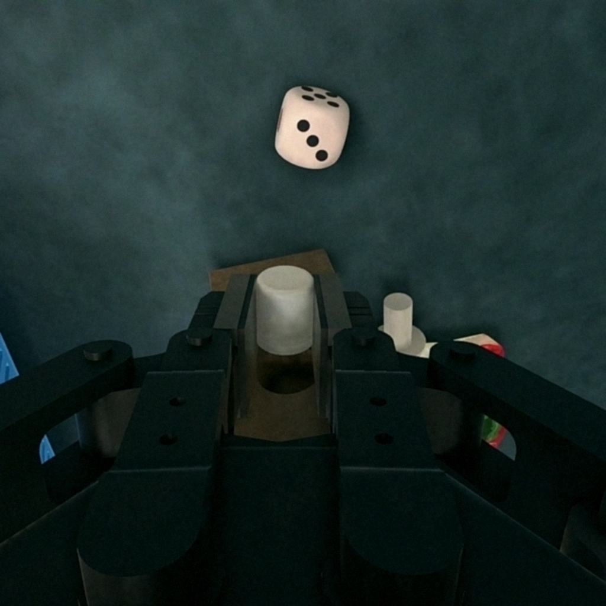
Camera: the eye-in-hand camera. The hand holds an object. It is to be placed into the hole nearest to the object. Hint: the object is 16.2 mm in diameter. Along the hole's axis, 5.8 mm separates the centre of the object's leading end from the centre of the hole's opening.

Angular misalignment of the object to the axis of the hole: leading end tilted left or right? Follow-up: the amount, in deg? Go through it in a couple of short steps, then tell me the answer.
Leading end at [285, 336]
10 mm back along its center line: [285, 306]
If it were straight, that would be at [280, 308]
The difference has a component of 5.0 px right
At about 3.81 px/mm, that's 5.0 / 3.81 = 1.3 mm
Its back end leans asin(1.3 / 10) = 7° that way, so its leading end points left
So: Left, 7°
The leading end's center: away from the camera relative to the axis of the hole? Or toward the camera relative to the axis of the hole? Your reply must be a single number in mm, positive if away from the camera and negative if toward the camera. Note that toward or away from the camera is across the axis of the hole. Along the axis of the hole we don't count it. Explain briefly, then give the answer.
Leading end at [285, 336], hole at [288, 368]
Gap along the axis ≈ 5.8 mm
Pushed straight in, it lands at [287, 352]
Its miss has a component of 16.8 px away from the camera
Scale that way ≈ 2.56 px/mm
Offset = 16.8 / 2.56 = 6.6 mm
So: 6.6
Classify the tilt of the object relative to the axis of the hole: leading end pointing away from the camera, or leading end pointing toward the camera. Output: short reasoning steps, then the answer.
Leading end at [285, 336]
10 mm back along its center line: [285, 306]
If it were straight, that would be at [280, 308]
The difference has a component of 2.0 px away from the camera
At about 2.41 px/mm, that's 2.0 / 2.41 = 0.8 mm
Its back end leans asin(0.8 / 10) = 5° that way, so its leading end points toward the camera
So: Toward
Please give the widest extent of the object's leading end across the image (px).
60 px
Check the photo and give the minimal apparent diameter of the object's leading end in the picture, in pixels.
36 px
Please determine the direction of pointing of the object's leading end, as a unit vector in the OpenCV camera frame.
[-0.02, 0.83, 0.55]
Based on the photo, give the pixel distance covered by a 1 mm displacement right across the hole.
3.7
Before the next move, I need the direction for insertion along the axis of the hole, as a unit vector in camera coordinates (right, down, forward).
[0.10, 0.77, 0.63]
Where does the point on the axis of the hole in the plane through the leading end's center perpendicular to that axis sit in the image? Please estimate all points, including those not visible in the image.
[286, 353]
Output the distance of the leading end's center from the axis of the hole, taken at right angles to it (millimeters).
6.6 mm
